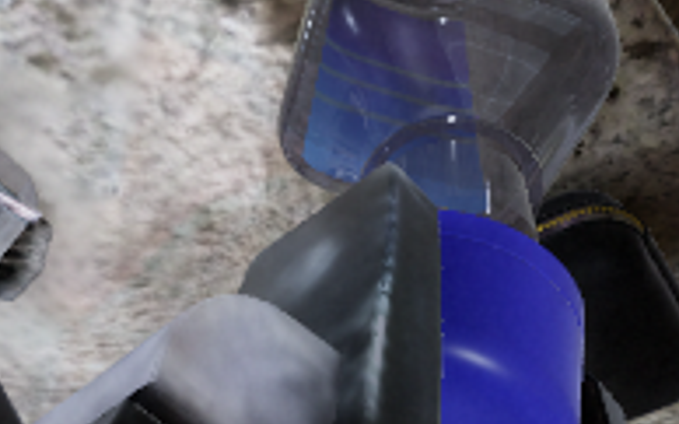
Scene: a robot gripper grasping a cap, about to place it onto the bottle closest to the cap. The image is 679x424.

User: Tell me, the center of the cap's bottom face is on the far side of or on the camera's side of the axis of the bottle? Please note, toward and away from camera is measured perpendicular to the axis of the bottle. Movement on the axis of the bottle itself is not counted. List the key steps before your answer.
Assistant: Leading end at [453, 304], bottle at [456, 259]
Gap along the axis ≈ 17.4 mm
Pushed straight on, it lands at [445, 207]
Its miss has a component of 52.2 px towards the camera
Scale that way ≈ 4.85 px/mm
Offset = 52.2 / 4.85 = 10.8 mm
Answer: Camera's side

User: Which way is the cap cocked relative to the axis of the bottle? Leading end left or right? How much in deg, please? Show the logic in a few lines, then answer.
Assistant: Leading end at [453, 304]
10 mm back along its center line: [437, 373]
If it were straight, that would be at [459, 376]
The difference has a component of 21.8 px left
At about 9.12 px/mm, that's 21.8 / 9.12 = 2.4 mm
Its rear end leans asin(2.4 / 10) = 14° that way, so its leading end points right
Answer: 14° right

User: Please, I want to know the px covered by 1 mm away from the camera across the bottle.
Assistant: 4.5

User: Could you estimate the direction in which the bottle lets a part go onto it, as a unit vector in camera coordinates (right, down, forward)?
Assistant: [-0.01, -0.62, 0.78]

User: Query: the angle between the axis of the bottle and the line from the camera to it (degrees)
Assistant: 47

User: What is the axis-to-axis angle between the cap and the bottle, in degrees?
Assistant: 14
